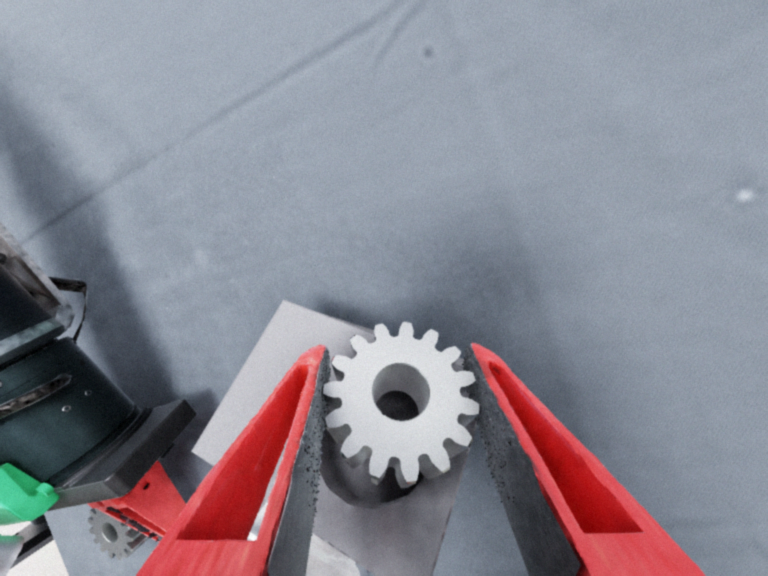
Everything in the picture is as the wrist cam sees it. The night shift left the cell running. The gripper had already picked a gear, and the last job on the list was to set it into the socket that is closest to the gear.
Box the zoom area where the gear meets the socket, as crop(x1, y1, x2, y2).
crop(250, 276, 550, 576)
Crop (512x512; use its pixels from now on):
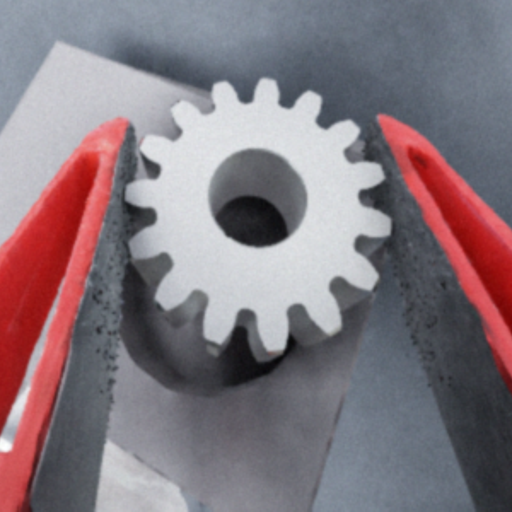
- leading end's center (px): (249, 234)
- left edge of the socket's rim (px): (107, 271)

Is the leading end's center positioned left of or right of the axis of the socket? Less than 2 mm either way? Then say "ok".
right

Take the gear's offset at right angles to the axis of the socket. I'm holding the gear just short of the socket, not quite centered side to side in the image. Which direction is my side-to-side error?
Rightward.
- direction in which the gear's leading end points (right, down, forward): [-0.02, 0.57, 0.82]

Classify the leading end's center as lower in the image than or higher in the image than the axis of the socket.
higher

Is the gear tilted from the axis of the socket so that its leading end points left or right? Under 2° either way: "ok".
left

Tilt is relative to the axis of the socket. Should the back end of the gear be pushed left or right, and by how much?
Left, 11.7°
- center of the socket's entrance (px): (207, 270)

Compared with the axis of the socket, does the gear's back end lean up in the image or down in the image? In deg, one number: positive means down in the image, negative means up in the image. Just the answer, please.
-6.6

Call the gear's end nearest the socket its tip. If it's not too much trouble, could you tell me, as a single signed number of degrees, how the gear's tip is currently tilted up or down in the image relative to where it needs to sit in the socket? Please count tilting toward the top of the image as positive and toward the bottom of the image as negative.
-6.6°
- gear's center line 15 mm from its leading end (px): (253, 214)
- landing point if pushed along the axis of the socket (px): (254, 238)

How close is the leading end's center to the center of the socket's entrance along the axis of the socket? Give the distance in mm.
Unclear from nearly end-on: probably 2 to 15 mm. A side view would settle it.
